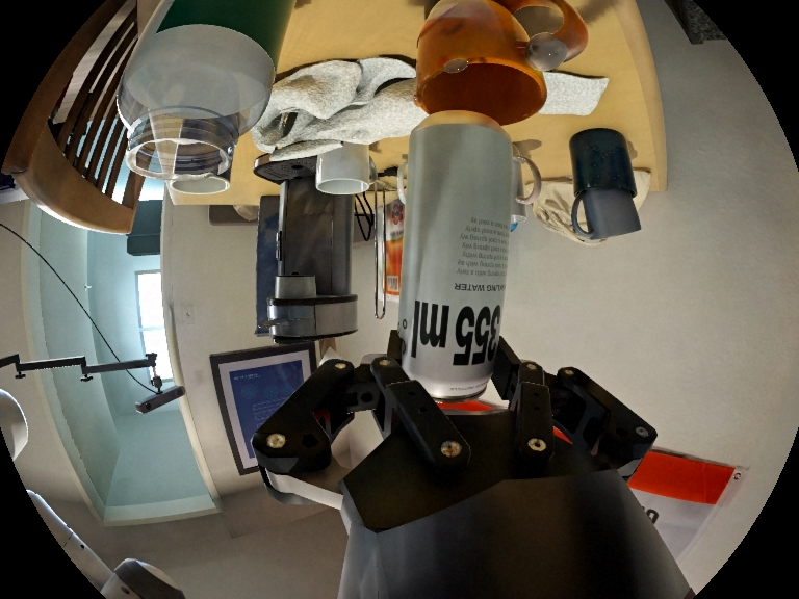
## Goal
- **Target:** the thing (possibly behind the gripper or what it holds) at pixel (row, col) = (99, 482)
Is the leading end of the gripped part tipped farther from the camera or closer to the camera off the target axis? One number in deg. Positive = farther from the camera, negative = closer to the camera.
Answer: -3
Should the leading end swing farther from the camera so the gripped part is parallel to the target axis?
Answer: yes
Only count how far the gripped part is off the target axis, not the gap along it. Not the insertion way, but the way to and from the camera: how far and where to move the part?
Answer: 17.9 mm farther from the camera
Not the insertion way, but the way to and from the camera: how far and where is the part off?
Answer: 17.9 mm too close to the camera
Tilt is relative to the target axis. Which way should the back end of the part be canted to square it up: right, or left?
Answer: It should be canted right.
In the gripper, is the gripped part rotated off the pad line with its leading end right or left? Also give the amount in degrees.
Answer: 0 degrees
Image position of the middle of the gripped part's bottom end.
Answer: (461, 127)
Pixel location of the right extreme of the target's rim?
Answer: (541, 99)
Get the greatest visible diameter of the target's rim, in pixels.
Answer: 120
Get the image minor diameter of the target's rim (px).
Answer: 62
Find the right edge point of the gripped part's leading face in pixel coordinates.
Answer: (502, 129)
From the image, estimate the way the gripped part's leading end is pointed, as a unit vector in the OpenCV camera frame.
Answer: [0.06, -0.98, -0.17]
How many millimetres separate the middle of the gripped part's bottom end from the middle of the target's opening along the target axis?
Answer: 30.9 mm
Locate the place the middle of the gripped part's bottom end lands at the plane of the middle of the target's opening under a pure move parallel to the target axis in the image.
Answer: (456, 85)
